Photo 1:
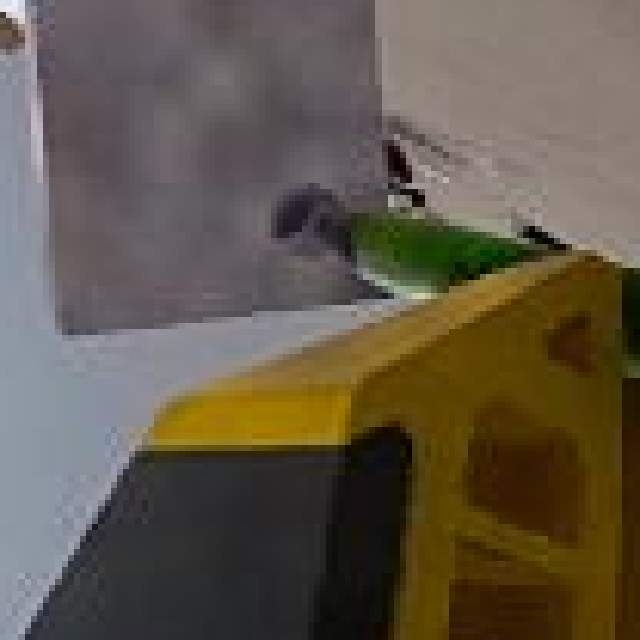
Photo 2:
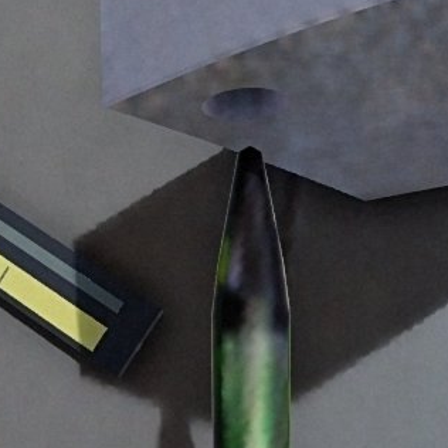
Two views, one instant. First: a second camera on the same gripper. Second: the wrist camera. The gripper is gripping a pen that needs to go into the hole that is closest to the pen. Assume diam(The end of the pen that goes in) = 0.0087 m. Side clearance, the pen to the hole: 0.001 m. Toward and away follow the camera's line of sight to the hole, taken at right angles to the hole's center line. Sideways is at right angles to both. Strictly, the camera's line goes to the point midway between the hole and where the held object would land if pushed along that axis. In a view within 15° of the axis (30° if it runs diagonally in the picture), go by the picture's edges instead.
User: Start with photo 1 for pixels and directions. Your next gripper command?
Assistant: Swing the pen's back end 5° toward the bottom of the picture and 4° toward the viewer, pivoting on its leading end. Then slide it straight in.

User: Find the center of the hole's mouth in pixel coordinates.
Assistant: (309, 222)

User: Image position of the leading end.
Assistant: (319, 226)

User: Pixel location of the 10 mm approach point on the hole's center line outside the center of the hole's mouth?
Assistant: (328, 233)

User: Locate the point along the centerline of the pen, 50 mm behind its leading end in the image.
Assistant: (495, 279)

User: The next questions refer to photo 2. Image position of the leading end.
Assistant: (249, 145)

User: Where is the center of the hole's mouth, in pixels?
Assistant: (245, 105)

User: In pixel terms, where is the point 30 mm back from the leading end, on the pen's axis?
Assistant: (251, 388)

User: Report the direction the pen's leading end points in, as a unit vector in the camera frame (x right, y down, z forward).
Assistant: [-0.01, -1.00, -0.09]

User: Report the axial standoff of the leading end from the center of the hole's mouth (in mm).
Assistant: 5.3 mm

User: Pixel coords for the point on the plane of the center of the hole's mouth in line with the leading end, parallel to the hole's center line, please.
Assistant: (246, 105)

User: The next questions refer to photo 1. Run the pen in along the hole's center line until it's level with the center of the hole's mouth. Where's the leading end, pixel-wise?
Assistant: (309, 220)
